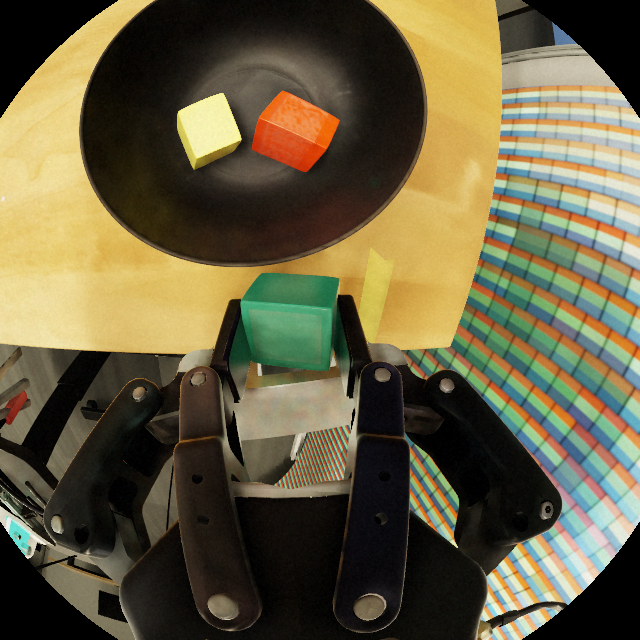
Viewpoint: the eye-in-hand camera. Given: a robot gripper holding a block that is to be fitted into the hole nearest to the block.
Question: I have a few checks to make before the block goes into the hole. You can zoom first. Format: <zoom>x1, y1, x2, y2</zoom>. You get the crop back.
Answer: <zoom>210, 250, 370, 410</zoom>
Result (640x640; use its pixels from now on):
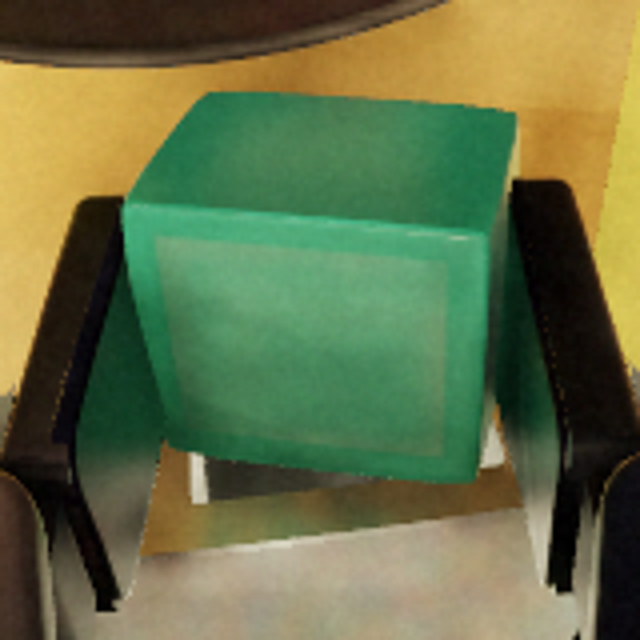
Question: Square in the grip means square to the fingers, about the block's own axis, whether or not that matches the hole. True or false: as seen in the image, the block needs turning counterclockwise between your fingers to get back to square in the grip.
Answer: True
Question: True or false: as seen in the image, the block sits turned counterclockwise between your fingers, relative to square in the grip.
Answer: False
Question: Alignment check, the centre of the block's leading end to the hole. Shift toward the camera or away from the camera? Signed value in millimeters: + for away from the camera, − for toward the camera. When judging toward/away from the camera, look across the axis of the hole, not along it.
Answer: 3.3
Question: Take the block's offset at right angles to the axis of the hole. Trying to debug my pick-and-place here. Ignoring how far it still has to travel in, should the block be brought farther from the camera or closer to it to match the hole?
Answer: Farther
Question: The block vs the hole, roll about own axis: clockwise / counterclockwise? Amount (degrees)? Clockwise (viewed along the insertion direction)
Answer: Clockwise, 19°
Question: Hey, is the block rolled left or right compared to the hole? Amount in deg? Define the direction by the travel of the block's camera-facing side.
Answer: Left, 19°
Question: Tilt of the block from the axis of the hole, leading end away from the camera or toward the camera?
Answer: Away
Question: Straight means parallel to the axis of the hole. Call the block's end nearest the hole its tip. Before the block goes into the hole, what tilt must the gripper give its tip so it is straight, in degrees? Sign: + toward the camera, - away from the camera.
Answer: +10°
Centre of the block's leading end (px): [342, 405]
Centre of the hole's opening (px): [342, 420]
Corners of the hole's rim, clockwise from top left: [185, 381], [464, 351], [520, 462], [192, 503]
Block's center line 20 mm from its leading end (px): [339, 263]
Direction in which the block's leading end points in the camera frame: [-0.04, 0.80, 0.60]
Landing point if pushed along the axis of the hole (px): [344, 436]
